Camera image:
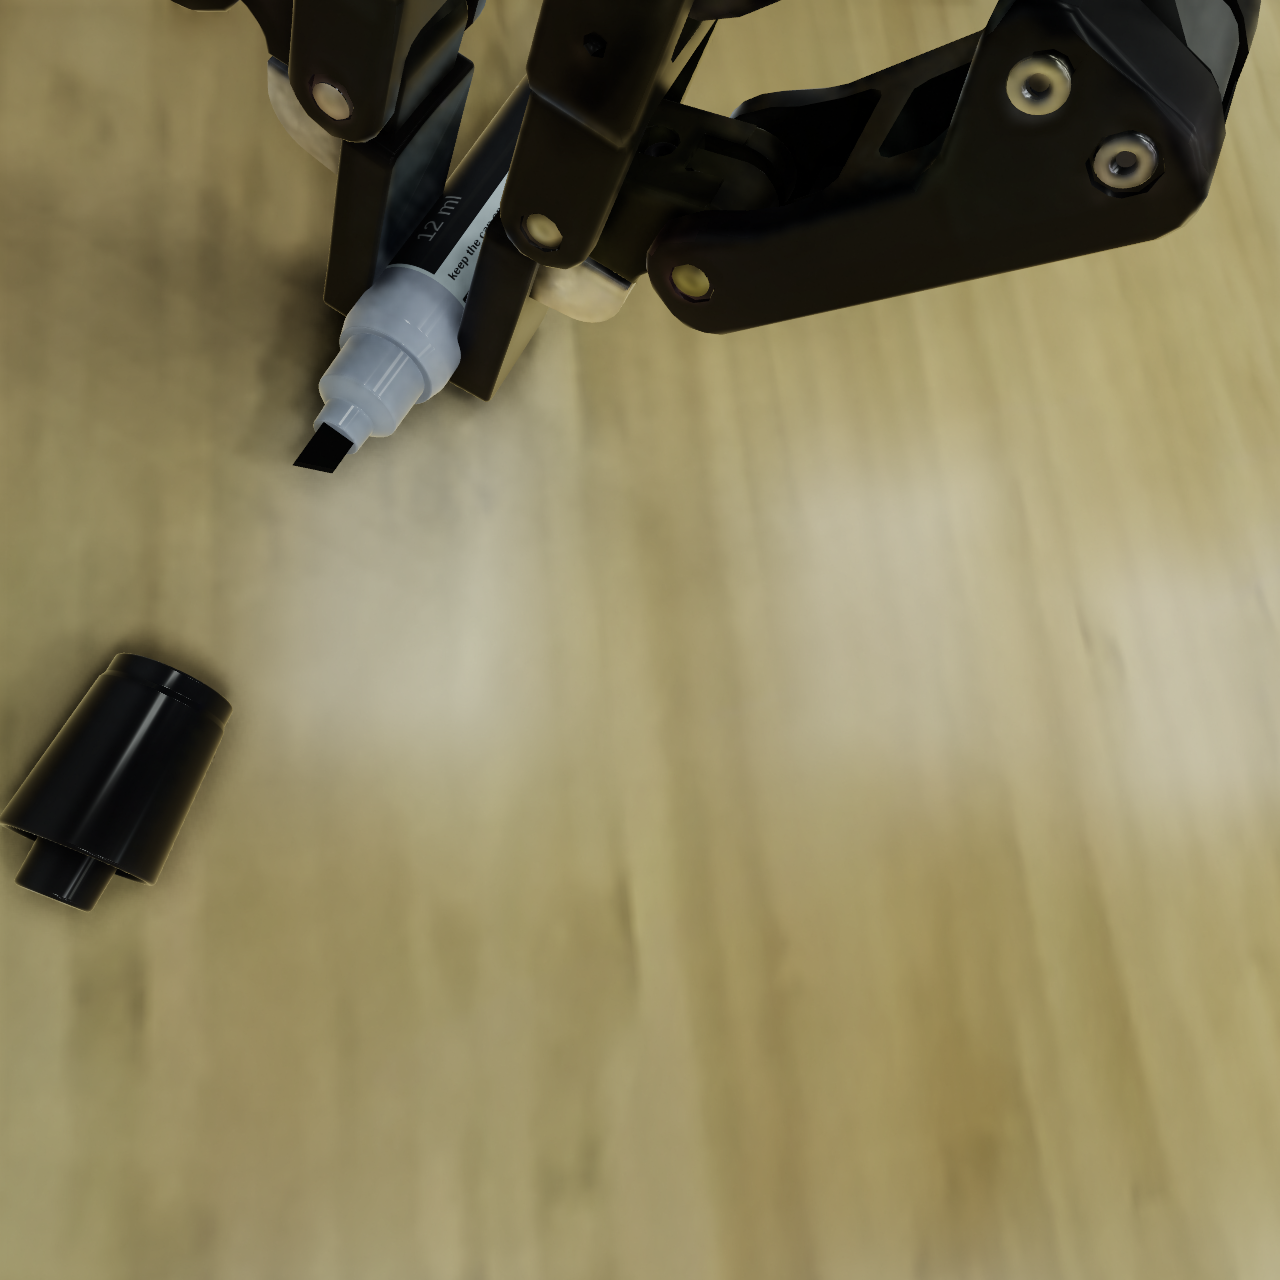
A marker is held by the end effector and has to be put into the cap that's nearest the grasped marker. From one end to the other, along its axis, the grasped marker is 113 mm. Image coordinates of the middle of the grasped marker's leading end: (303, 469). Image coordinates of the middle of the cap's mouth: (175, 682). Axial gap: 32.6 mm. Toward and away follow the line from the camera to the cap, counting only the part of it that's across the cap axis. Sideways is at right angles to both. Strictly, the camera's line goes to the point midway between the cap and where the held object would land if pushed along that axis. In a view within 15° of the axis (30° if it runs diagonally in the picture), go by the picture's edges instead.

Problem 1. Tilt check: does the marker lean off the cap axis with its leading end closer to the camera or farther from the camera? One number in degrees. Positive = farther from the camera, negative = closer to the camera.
-1

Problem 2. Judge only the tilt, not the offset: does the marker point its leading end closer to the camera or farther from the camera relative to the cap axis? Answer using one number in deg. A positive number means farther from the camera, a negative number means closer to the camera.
-1

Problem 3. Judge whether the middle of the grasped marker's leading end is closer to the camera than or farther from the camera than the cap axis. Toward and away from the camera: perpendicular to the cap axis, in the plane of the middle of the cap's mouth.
closer

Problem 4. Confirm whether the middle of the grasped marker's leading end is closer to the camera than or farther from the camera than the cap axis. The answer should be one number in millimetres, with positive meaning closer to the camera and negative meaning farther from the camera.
2.5

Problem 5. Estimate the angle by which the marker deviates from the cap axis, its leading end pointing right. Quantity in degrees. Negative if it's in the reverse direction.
-5

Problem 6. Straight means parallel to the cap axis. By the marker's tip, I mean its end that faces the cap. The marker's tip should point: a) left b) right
b

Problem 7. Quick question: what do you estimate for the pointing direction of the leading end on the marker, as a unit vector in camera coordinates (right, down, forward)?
[-0.39, 0.81, -0.44]

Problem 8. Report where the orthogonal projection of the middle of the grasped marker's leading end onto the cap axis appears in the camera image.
(296, 474)

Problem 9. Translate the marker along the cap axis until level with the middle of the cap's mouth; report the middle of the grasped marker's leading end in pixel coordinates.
(182, 681)
